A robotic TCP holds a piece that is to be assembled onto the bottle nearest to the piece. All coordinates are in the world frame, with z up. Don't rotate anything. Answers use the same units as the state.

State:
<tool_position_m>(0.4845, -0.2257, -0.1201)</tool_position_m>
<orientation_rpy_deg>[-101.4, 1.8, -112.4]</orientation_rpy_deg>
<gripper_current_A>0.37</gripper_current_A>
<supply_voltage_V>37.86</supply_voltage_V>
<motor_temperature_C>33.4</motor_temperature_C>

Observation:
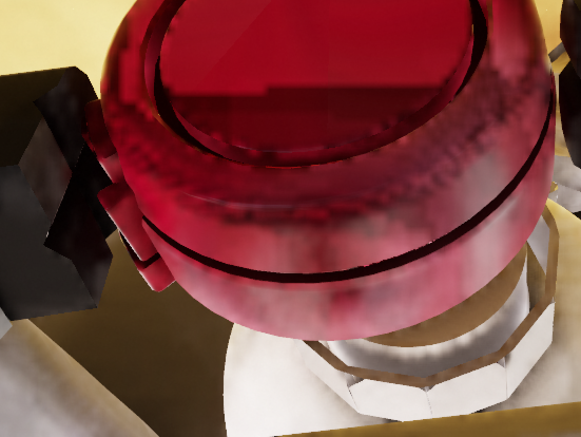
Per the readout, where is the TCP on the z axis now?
-0.1201
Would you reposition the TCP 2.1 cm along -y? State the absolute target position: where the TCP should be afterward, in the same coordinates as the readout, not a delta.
(0.4845, -0.2467, -0.1201)
